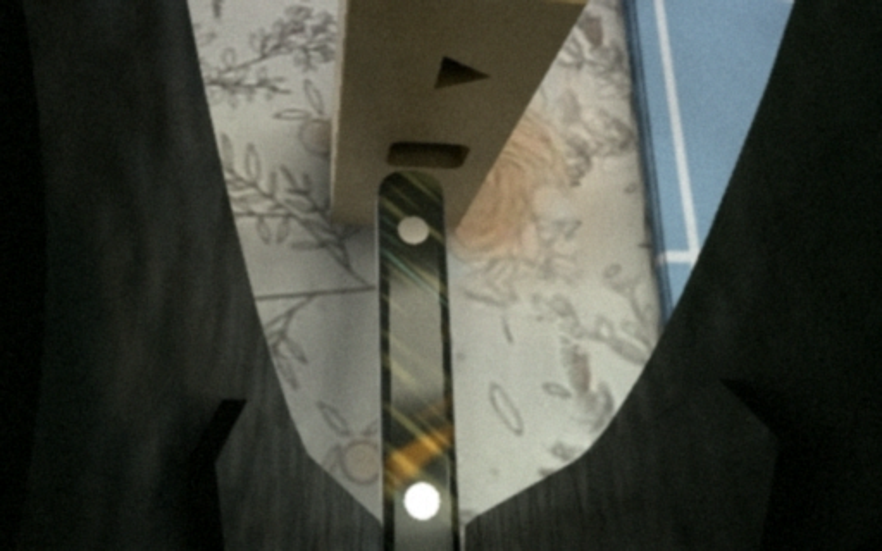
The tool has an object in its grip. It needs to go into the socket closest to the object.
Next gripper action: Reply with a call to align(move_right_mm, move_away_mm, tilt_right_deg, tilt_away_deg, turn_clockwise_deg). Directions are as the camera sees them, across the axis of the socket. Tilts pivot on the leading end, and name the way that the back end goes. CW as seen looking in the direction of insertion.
align(3.6, -2.6, -1, 8, 1)
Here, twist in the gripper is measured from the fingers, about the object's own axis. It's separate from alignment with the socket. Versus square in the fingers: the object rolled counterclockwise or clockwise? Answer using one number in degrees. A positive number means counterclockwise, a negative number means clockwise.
-6
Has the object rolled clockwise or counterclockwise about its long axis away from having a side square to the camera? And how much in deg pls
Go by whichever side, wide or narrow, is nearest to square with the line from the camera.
7 degrees clockwise
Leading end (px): [408, 178]
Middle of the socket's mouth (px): [427, 155]
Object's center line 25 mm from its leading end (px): [412, 301]
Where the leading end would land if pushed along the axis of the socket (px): [408, 161]
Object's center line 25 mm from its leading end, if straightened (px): [410, 307]
